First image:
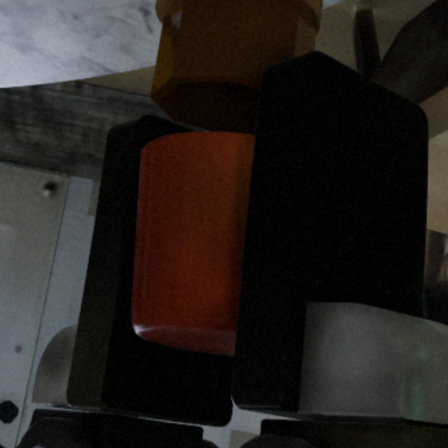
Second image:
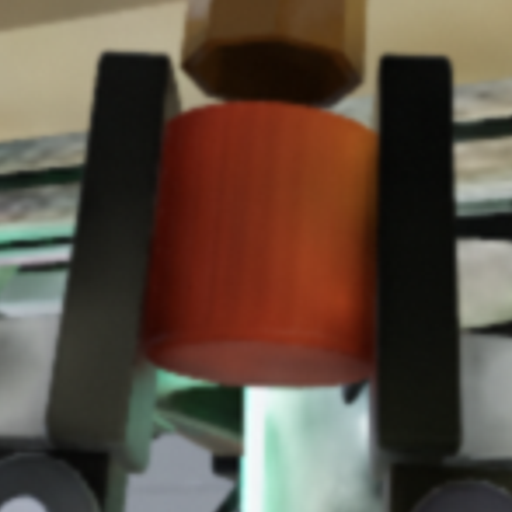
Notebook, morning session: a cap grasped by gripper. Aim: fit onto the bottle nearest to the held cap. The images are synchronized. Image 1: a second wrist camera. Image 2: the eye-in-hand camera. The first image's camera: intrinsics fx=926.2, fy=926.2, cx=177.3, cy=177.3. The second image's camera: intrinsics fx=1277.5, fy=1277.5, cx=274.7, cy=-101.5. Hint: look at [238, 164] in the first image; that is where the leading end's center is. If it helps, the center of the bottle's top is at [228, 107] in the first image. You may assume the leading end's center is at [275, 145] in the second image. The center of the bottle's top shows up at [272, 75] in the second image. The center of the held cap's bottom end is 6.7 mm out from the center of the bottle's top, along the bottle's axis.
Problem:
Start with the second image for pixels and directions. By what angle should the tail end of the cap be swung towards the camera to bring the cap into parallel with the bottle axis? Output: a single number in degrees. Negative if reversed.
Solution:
+1
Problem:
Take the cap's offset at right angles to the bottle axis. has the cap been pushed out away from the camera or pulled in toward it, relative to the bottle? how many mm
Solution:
pushed out away from the camera, 2 mm
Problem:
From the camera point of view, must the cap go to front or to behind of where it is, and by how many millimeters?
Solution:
To front, 2 mm
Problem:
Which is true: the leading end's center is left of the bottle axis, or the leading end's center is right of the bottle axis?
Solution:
right
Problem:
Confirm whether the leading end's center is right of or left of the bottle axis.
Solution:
right
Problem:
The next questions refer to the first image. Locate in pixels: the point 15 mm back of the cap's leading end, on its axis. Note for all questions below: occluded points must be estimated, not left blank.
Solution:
[224, 288]
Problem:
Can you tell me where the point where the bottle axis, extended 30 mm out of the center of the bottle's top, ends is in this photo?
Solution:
[192, 356]
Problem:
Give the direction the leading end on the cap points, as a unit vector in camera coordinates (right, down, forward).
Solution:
[0.13, -0.95, 0.29]
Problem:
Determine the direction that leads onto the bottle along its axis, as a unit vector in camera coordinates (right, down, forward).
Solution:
[0.15, -0.94, 0.30]
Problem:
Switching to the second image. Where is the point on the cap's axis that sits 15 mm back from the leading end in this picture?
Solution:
[264, 295]
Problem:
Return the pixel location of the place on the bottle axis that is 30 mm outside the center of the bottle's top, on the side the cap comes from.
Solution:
[247, 380]
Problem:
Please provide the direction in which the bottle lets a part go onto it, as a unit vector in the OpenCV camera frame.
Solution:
[0.07, -0.83, 0.55]
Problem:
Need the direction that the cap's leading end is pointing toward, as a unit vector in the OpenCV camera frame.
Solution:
[0.07, -0.85, 0.53]
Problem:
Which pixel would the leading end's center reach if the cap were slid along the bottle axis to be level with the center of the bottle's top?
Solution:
[280, 85]
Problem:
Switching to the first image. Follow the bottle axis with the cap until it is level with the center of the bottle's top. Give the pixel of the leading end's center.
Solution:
[245, 112]
